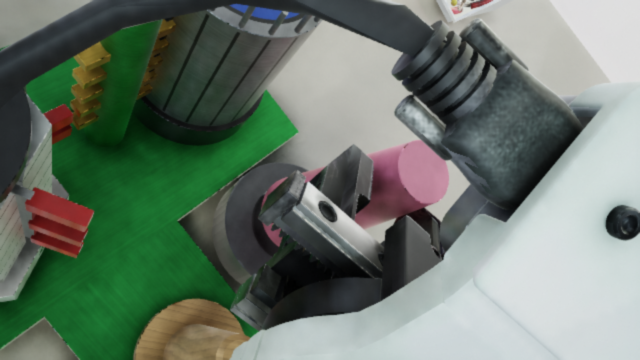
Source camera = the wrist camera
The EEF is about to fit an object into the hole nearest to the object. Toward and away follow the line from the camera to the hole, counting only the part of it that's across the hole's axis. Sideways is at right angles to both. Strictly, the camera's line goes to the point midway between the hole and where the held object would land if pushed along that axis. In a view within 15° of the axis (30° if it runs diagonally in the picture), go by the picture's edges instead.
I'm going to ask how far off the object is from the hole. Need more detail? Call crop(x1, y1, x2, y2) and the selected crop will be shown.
crop(170, 50, 480, 360)
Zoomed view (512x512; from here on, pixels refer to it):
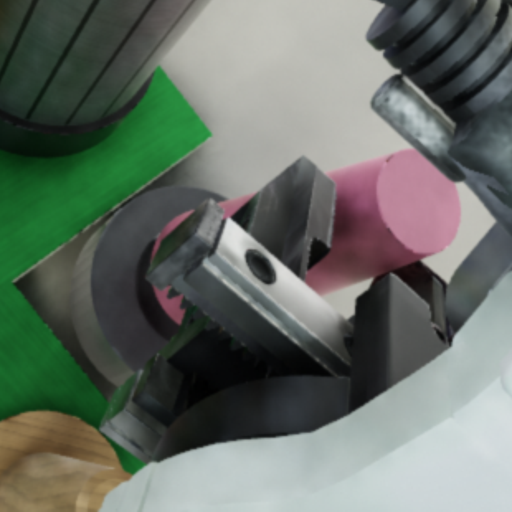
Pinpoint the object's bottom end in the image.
[209, 271]
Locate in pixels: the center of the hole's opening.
[195, 286]
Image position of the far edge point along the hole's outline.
[243, 260]
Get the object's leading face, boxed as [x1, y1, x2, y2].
[150, 209, 263, 335]
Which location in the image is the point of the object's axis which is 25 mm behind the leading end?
[246, 259]
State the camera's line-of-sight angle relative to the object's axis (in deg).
28
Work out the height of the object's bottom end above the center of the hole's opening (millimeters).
19.9
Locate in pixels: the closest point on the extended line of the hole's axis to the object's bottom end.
[219, 273]
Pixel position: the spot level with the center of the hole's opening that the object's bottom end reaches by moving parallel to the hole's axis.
[185, 284]
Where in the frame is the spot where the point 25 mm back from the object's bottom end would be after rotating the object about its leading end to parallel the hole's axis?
[244, 252]
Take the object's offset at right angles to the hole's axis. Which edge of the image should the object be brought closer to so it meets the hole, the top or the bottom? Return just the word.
bottom
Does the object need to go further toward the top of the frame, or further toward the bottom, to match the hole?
Further toward the bottom
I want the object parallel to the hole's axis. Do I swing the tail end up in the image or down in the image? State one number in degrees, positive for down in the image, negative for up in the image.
-5
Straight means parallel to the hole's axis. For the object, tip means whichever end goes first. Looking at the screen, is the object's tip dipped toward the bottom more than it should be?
No
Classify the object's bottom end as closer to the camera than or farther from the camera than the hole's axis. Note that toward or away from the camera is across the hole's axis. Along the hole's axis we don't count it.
Closer
